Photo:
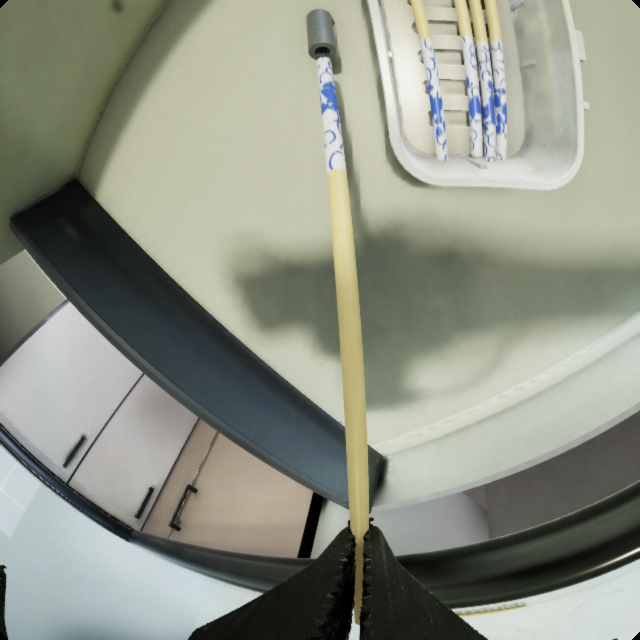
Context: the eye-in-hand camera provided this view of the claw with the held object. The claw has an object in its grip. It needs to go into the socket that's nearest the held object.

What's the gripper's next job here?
Swing the object's rear end 9° away from the viewer, pivoting on its leading end. Then push it straight in.
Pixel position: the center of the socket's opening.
[322, 51]
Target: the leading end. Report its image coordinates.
[323, 61]
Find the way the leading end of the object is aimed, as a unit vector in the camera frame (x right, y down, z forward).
[-0.06, -0.99, 0.15]
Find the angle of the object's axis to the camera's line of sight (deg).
33
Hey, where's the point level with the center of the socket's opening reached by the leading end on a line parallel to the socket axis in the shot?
[322, 51]
